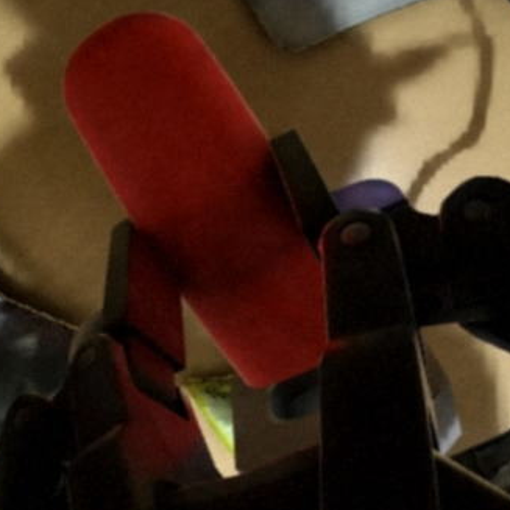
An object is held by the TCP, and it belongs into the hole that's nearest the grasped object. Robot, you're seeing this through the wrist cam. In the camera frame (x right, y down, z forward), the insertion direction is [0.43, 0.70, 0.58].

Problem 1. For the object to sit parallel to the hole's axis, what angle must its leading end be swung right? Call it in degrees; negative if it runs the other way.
-1
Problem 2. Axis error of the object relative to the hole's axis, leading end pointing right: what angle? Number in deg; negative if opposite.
1
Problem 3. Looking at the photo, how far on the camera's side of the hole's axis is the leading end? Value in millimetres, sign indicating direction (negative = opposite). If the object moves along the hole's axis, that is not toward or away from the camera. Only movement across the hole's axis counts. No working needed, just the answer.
15.0
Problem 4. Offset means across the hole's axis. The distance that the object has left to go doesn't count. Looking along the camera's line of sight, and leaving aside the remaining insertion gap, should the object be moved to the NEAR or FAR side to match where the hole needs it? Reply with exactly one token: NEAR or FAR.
FAR
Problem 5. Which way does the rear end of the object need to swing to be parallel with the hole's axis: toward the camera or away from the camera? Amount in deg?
0°
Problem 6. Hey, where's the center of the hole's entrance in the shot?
x=325, y=381
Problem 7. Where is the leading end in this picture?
x=304, y=350
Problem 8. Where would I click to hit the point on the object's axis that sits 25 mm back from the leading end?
x=268, y=290
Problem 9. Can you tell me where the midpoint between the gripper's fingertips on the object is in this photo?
x=217, y=202
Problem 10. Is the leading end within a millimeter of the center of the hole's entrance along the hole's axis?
no
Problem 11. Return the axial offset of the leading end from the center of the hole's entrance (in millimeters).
31.0
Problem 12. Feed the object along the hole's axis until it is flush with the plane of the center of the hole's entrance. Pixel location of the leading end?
x=338, y=407
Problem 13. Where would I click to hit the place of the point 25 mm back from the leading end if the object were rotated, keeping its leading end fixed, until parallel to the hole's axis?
x=269, y=289
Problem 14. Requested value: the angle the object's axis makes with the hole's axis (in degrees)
1
